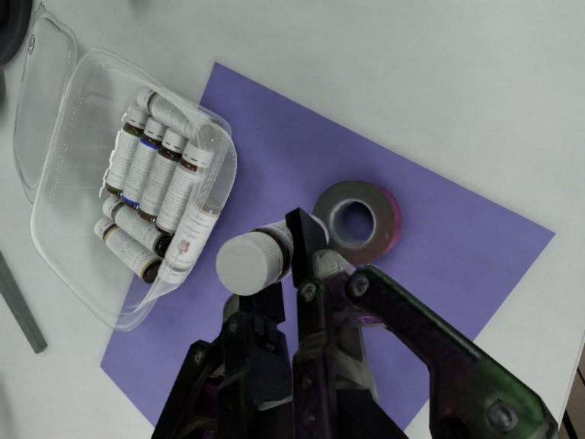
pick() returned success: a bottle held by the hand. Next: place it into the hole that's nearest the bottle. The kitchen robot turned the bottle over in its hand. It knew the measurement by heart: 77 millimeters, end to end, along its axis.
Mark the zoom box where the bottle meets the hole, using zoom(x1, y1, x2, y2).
zoom(180, 100, 400, 320)
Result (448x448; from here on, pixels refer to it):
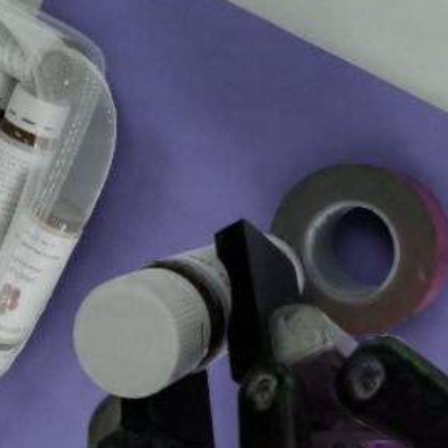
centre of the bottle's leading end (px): (265, 274)
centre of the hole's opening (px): (350, 250)
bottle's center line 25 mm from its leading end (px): (232, 289)
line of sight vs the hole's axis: 17°
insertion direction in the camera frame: [0.44, -0.07, 0.89]
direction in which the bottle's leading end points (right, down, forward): [0.37, -0.11, 0.92]
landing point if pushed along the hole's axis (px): (301, 264)

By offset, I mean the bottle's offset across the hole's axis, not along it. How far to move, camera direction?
16.1 mm toward the camera.

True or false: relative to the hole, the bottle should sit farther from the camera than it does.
False

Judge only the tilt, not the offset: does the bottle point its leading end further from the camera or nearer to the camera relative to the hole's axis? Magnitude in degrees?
4° further

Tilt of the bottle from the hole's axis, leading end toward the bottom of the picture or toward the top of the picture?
up
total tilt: 5°
